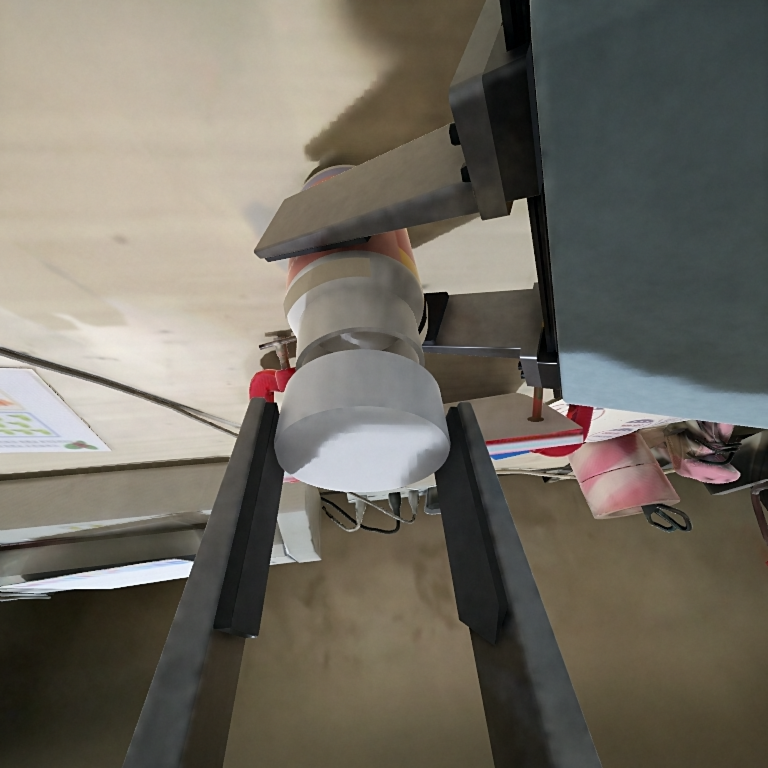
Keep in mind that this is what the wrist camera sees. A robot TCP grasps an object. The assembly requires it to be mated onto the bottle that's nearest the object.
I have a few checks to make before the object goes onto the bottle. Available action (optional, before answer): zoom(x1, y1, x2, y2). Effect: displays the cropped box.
zoom(220, 280, 480, 540)
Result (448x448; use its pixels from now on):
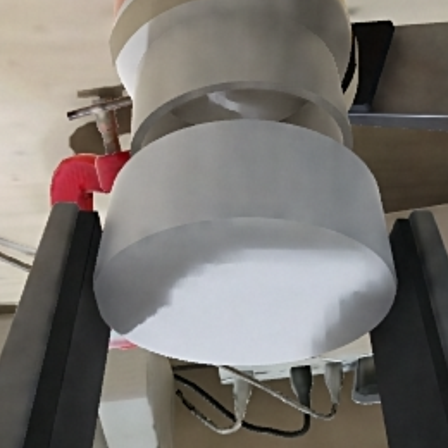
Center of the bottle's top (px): (244, 159)
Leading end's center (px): (247, 217)
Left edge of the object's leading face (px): (113, 222)
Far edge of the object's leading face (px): (252, 285)
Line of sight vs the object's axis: 53 degrees
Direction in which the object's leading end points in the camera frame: [-0.04, -0.75, 0.66]
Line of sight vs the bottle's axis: 54 degrees
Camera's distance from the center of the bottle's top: 11.6 cm
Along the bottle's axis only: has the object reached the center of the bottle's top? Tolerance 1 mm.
No
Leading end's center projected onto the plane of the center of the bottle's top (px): (241, 160)
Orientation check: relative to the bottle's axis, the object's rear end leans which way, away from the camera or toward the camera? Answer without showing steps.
Toward
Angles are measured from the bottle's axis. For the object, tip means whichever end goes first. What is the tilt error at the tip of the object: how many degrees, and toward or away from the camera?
7° away from the camera
